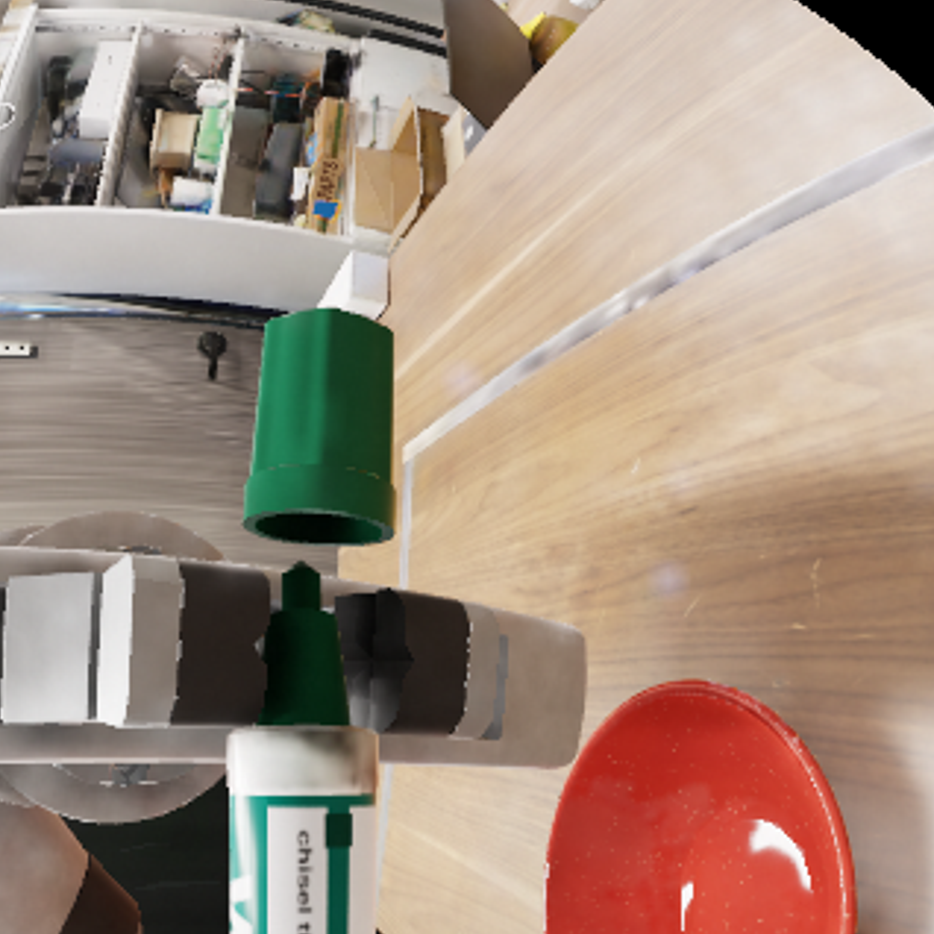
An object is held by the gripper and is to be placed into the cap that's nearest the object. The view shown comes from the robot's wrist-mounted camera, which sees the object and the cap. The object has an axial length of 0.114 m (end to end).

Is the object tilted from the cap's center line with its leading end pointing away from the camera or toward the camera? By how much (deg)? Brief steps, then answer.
If it were straight, the object would be seen about 78° from end-on
It's seen about 72° from end-on
Its back end leans 78 - 72 = 6° toward the camera, so its leading end points away from the camera
=> Away, 6 degrees
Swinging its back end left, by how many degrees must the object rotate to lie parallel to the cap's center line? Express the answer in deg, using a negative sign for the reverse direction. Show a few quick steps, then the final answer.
Leading end at (300, 559)
30 mm back along its center line: (303, 819)
If it were straight, that would be at (283, 815)
The difference has a component of 19.8 px right
At about 8.72 px/mm, that's 19.8 / 8.72 = 2.3 mm
Its back end leans asin(2.3 / 30) = 4° that way, so its leading end points left
=> 4
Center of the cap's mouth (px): (318, 529)
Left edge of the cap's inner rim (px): (253, 526)
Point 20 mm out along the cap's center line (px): (308, 699)
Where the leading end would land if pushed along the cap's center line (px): (302, 528)
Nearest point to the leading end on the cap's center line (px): (317, 560)
